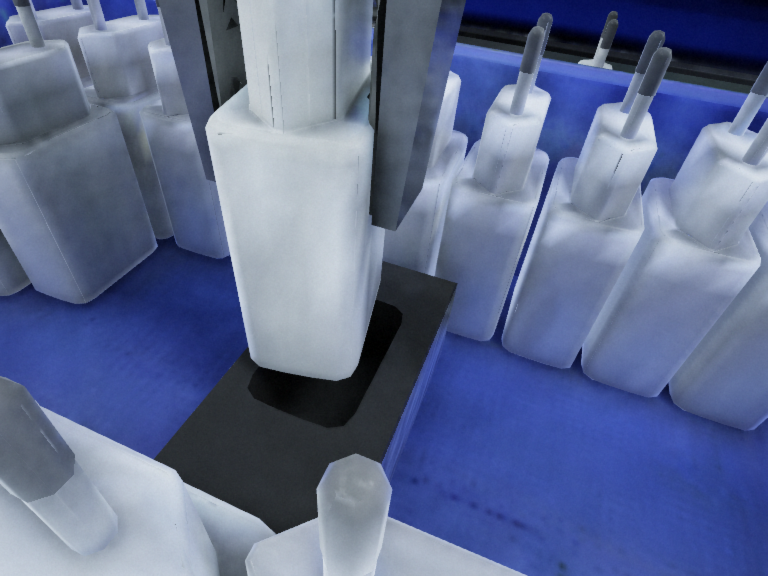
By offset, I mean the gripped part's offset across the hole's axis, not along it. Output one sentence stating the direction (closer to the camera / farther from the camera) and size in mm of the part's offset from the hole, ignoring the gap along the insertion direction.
The part is 8.5 mm farther from the camera.
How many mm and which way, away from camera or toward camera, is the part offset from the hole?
8.5 mm away from the camera.
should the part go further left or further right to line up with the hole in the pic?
further right
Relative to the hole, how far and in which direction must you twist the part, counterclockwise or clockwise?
Twist it 11.8° clockwise.
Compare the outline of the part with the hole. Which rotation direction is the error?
Counterclockwise
